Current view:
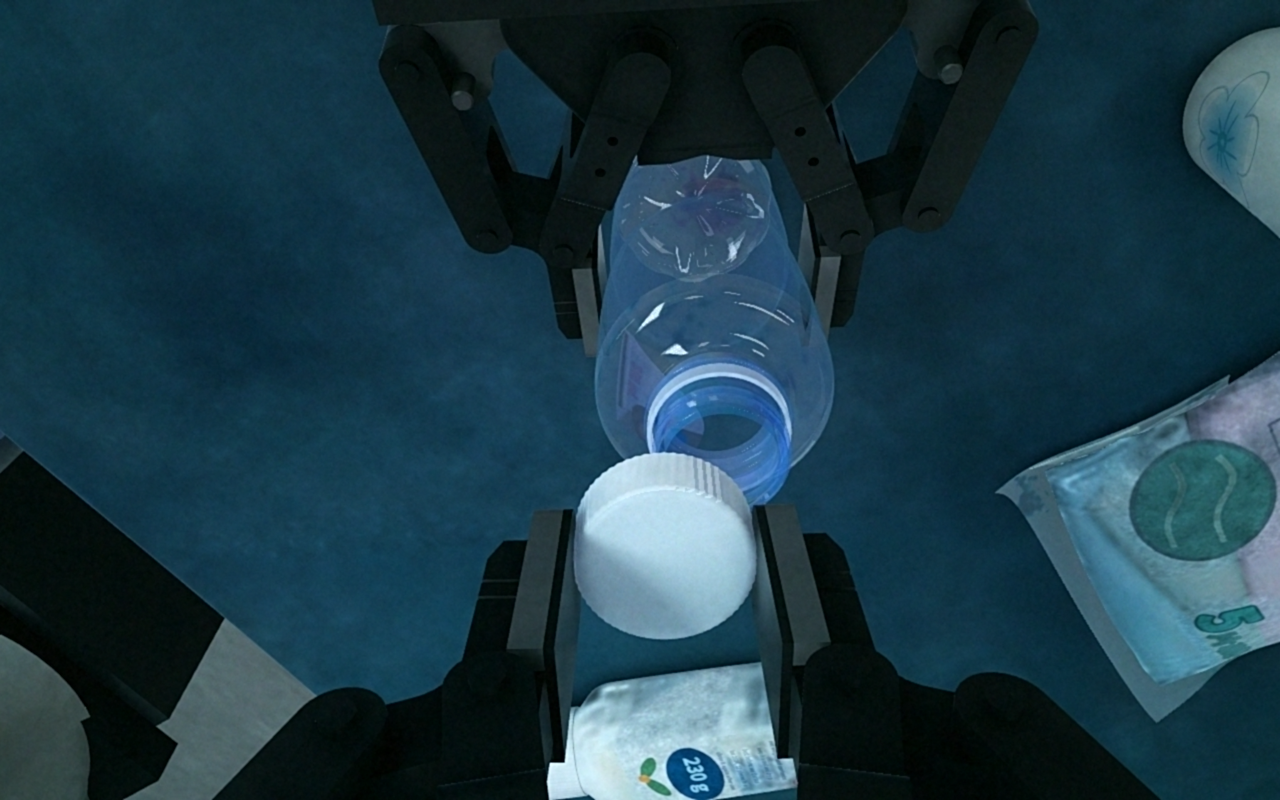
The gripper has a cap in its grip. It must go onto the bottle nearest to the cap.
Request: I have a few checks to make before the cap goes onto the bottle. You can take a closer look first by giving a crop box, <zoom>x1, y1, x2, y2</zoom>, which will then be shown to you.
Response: <zoom>360, 260, 830, 730</zoom>
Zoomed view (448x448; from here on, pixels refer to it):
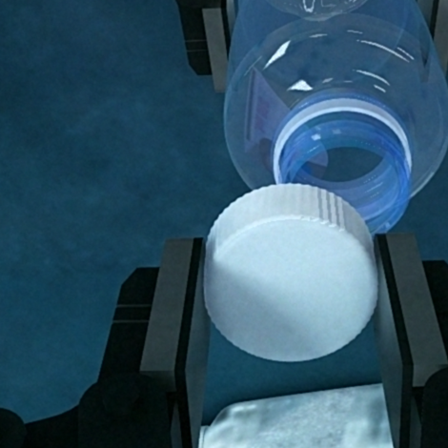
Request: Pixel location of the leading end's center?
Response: [289, 257]
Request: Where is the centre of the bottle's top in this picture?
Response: [345, 194]
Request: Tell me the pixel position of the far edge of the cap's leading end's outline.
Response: [295, 325]
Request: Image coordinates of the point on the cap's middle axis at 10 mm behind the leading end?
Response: [290, 288]
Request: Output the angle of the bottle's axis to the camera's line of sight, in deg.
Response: 33°
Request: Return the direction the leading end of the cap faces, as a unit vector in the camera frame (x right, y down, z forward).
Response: [0.00, -0.43, 0.90]
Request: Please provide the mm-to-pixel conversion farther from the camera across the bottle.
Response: 3.9
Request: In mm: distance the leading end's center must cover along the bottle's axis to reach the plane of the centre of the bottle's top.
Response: 29.8 mm
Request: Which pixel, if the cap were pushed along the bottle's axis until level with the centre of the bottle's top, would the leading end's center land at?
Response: [287, 172]
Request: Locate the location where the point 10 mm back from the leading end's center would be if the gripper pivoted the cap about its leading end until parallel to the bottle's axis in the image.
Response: [290, 291]
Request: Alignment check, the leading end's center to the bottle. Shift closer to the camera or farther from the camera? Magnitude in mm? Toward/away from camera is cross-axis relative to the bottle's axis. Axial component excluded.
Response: Farther, 6.6 mm
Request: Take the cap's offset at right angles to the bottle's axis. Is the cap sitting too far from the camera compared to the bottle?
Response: No
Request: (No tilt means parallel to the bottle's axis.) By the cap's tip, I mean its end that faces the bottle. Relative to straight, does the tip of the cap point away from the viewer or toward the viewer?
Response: away
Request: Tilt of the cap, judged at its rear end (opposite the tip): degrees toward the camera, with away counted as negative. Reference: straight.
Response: 4°
